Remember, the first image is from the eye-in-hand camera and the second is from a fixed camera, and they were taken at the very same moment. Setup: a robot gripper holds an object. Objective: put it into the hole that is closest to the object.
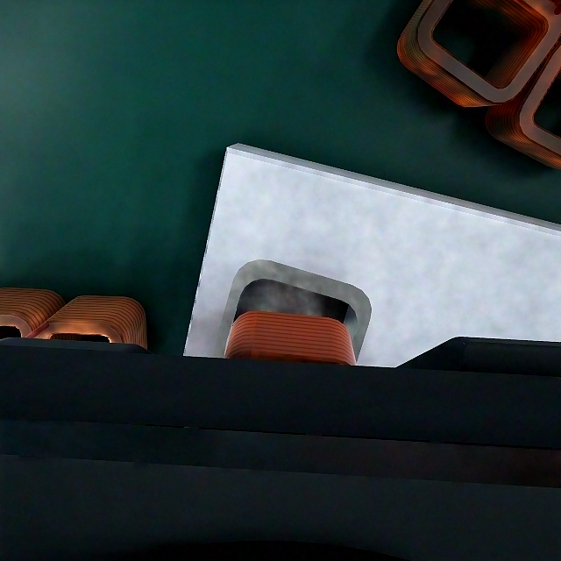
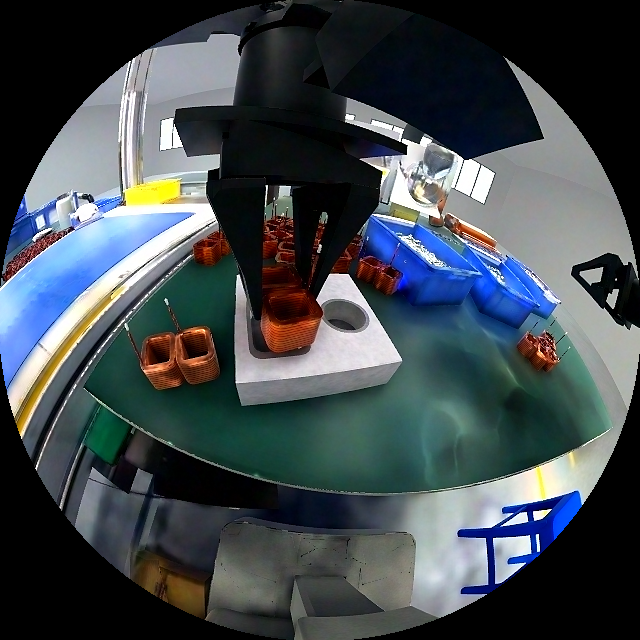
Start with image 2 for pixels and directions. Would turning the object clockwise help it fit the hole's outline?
Yes.
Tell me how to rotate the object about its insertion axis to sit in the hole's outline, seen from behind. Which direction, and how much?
Clockwise, 11 degrees
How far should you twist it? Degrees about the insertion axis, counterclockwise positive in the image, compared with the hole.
-11
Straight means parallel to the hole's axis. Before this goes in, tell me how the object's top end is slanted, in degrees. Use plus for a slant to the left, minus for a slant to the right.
-2°
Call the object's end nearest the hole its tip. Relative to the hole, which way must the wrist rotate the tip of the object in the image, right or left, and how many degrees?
Right, 2 degrees
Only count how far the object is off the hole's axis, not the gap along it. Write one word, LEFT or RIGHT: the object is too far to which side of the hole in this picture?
RIGHT
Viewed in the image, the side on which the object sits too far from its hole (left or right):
Right
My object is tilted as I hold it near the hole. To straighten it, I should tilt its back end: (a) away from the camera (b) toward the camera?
a
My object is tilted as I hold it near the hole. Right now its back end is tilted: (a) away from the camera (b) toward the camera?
b
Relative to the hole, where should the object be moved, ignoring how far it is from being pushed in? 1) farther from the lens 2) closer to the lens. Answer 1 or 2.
1
